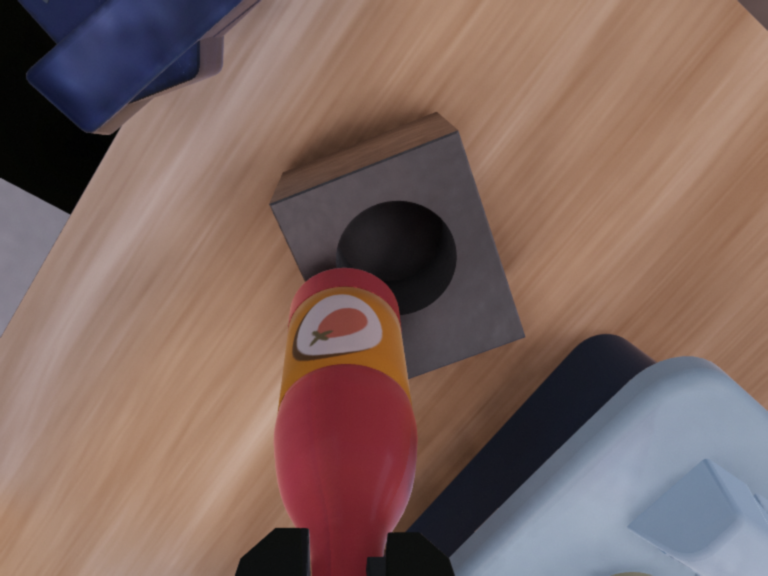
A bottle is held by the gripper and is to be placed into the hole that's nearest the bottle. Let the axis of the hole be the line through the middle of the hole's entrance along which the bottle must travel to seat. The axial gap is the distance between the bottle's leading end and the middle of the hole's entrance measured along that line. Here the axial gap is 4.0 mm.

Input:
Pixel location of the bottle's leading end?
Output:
(344, 313)

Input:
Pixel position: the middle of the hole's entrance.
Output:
(396, 260)

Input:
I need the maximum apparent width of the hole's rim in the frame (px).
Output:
121 px

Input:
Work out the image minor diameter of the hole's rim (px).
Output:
113 px

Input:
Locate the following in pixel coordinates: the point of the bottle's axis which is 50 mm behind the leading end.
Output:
(345, 426)

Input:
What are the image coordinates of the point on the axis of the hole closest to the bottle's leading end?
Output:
(397, 264)

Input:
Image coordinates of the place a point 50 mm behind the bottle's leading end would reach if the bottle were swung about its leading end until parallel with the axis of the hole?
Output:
(344, 401)

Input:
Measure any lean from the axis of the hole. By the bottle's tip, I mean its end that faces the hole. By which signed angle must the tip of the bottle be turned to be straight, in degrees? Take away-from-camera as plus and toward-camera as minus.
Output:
+8°

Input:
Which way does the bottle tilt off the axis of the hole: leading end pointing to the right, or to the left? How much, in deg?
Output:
Right, 1°

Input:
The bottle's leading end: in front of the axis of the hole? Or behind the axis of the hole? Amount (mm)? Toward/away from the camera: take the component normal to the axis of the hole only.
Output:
Behind, 13.9 mm
